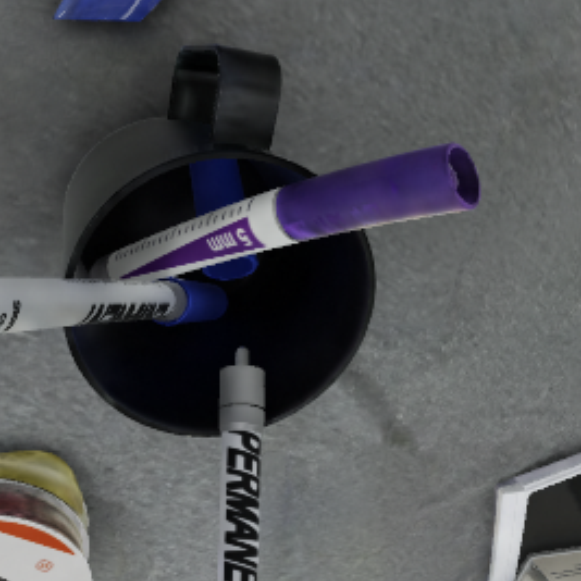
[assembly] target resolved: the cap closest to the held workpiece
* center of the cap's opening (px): (230, 267)
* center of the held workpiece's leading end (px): (242, 347)
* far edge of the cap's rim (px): (231, 278)
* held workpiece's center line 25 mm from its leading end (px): (241, 429)
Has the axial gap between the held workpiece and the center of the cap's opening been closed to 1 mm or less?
no
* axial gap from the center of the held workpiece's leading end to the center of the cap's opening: 2.6 cm
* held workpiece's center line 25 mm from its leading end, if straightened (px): (252, 428)
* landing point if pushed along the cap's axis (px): (231, 270)
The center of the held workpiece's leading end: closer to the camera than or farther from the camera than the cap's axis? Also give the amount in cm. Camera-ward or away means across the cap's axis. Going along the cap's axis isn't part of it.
0.2 cm farther
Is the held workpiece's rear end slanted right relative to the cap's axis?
no
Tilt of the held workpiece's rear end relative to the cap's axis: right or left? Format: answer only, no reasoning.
left
